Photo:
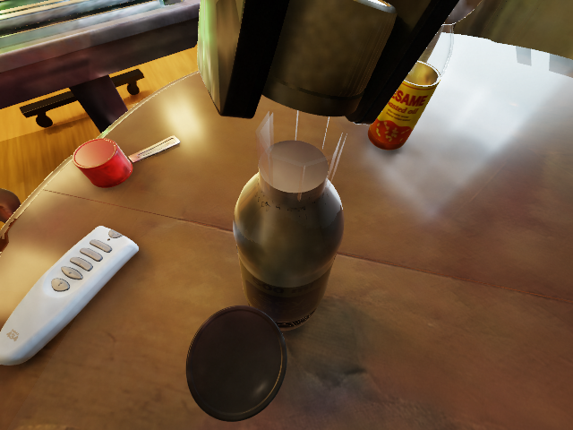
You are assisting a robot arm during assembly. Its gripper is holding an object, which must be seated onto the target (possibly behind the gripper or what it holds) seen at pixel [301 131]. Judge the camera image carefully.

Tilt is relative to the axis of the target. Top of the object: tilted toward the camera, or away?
Away
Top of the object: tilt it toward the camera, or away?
Toward
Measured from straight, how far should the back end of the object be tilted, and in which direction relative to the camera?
12°, toward the camera
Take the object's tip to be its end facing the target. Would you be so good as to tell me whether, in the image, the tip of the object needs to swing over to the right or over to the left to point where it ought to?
It needs to swing 13° over to the right.
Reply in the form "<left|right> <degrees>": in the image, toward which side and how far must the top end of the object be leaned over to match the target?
left 13
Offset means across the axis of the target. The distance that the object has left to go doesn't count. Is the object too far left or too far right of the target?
left
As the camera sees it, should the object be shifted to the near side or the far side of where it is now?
the near side
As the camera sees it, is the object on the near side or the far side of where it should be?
the far side
